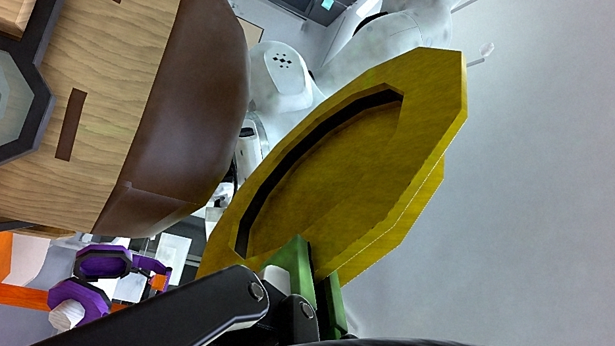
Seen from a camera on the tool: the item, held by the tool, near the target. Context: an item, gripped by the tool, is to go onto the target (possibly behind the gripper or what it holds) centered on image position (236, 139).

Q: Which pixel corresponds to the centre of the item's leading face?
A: x=306, y=164

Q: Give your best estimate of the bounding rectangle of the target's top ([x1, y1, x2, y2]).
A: [221, 91, 253, 180]

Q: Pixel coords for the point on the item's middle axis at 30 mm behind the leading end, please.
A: x=336, y=195

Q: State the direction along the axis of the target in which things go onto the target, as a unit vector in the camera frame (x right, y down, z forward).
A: [-0.91, -0.29, -0.29]

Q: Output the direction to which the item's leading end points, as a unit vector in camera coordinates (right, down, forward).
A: [-0.68, -0.65, -0.35]

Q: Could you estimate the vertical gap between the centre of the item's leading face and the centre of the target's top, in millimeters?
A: 45.2 mm

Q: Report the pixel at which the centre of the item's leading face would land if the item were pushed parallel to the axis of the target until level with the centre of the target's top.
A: x=235, y=140

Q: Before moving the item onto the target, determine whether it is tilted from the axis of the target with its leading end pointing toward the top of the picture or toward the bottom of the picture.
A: Up

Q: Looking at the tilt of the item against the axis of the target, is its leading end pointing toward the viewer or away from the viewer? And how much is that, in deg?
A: Toward, 4 deg

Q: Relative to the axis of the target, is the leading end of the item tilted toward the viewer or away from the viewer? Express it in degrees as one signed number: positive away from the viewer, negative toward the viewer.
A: -4
